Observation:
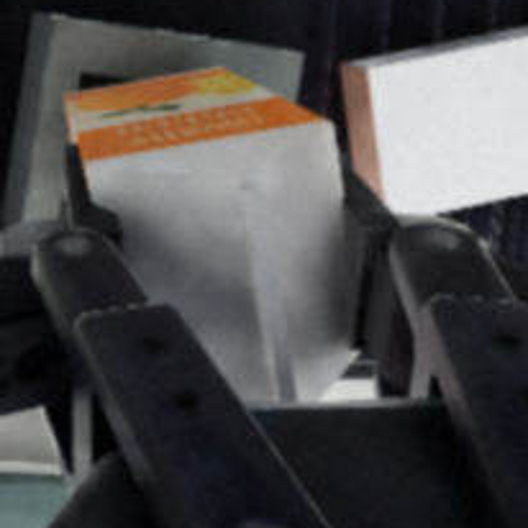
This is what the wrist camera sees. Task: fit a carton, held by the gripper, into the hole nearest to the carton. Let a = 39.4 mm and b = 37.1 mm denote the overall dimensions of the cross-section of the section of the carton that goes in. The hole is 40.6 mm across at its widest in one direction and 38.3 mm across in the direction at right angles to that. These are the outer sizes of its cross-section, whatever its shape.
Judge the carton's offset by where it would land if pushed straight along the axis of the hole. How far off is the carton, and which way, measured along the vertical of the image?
2.4 mm toward the top
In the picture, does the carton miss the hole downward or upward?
It misses upward in the picture.
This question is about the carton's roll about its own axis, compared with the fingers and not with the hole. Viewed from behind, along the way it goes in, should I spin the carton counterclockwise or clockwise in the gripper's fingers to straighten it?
clockwise
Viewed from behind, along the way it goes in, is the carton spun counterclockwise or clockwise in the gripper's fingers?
counterclockwise
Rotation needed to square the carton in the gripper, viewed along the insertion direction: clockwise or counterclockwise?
Clockwise
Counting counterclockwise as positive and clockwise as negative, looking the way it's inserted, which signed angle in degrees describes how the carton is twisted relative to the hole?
19°
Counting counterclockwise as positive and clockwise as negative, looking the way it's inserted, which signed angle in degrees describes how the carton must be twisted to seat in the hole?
-19°
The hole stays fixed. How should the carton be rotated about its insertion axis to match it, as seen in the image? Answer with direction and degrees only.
clockwise 19 degrees
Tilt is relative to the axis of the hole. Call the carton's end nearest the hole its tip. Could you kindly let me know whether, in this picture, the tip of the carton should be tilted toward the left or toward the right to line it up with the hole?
The tip should be tilted toward the left.
